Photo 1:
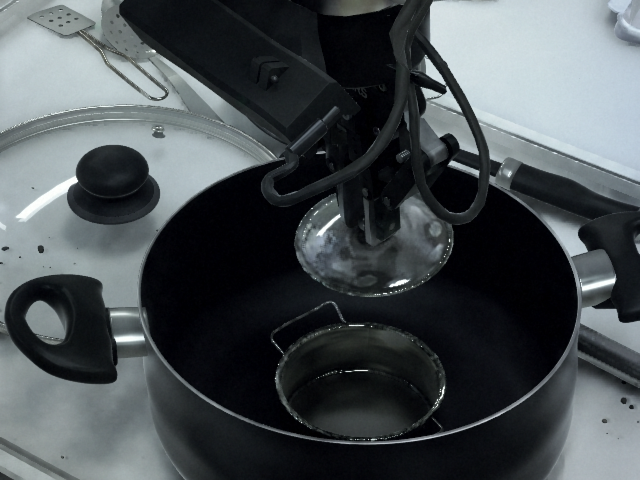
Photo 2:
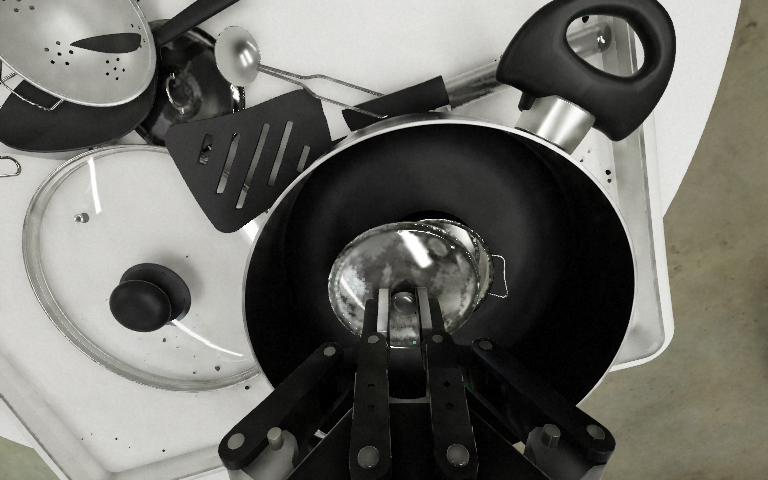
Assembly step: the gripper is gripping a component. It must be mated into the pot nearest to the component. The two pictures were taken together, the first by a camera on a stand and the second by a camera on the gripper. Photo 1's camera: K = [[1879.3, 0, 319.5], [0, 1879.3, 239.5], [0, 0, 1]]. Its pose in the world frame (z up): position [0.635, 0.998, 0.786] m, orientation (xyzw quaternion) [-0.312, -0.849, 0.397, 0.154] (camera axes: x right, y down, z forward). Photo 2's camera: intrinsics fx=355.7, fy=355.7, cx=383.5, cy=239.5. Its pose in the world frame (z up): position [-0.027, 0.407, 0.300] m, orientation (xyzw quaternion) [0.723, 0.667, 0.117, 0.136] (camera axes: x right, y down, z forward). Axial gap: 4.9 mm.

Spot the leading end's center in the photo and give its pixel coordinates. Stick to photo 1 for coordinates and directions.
(374, 240)
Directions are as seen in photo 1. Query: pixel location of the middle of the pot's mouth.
(359, 285)
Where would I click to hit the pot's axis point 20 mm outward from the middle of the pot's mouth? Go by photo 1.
(360, 257)
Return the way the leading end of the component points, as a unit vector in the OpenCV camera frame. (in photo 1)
[0.06, 0.72, 0.69]
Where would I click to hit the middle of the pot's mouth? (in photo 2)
(437, 323)
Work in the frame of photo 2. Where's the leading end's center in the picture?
(404, 290)
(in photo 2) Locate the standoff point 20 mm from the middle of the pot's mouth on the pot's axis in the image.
(441, 343)
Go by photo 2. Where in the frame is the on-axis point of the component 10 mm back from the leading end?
(405, 300)
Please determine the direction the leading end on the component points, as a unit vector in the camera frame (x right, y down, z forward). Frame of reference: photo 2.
[0.00, -0.45, 0.89]
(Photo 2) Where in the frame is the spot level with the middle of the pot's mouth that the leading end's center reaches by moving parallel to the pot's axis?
(403, 286)
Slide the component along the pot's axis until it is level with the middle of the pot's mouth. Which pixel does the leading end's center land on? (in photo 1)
(373, 247)
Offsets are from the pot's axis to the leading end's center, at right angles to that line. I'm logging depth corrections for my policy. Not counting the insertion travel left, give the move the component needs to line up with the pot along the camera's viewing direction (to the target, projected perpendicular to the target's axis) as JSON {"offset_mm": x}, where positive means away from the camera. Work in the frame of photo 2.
{"offset_mm": 29.5}
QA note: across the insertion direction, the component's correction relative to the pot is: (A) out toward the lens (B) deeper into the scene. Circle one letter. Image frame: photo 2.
B
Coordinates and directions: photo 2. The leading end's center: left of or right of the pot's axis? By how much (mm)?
16.4 mm left
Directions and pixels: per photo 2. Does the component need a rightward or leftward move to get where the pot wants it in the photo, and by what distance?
Rightward, 16.4 mm
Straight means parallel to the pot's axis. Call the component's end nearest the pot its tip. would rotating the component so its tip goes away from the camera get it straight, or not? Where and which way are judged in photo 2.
yes
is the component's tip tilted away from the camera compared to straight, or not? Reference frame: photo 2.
no
